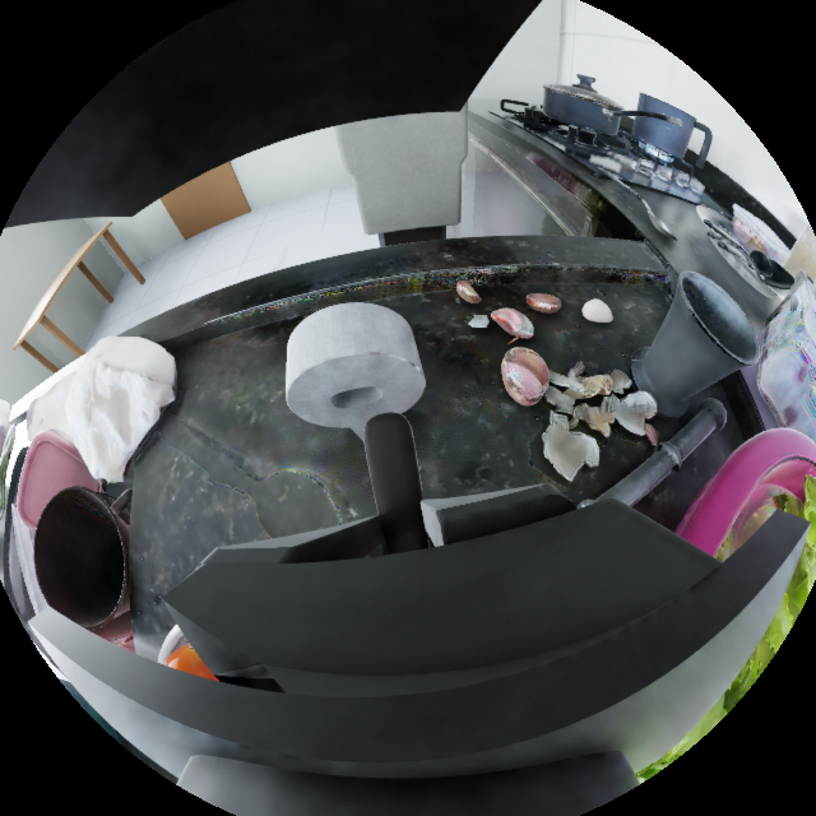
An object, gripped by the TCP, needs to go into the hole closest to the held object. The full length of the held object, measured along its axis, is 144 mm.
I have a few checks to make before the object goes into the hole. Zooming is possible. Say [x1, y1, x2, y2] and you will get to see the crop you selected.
[250, 330, 480, 560]
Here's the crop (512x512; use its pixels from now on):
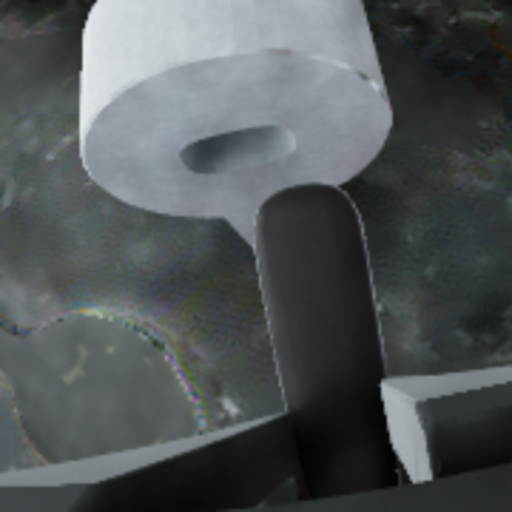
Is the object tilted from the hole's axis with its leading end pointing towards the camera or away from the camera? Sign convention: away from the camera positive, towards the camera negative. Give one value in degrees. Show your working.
If it were straight, the object would be seen about 64° from end-on
It's seen about 76° from end-on
Its tail end leans 76 - 64 = 12° away from the camera, so its leading end points towards the camera
Final answer: -12
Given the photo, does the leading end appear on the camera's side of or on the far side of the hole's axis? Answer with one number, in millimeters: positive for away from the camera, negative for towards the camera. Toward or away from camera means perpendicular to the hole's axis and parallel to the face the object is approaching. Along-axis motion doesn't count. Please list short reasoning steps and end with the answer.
Leading end at (300, 186), hole at (238, 150)
Gap along the axis ≈ 10.7 mm
Pushed straight in, it lands at (291, 135)
Its miss has a component of 7.8 px towards the camera
Scale that way ≈ 2.76 px/mm
Offset = 7.8 / 2.76 = 2.8 mm
Final answer: -2.8
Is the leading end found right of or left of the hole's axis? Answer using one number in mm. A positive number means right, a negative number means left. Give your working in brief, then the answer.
Leading end at (300, 186), hole at (238, 150)
Gap along the axis ≈ 10.7 mm
Pushed straight in, it lands at (291, 135)
Its miss has a component of 54.5 px right
Scale that way ≈ 5.43 px/mm
Offset = 54.5 / 5.43 = 10.0 mm
Final answer: +10.0
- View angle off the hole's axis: 60°
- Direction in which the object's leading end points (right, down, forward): [-0.18, -0.95, 0.24]
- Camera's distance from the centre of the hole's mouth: 12.7 cm
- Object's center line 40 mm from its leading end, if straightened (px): (342, 414)
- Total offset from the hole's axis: 10.4 mm
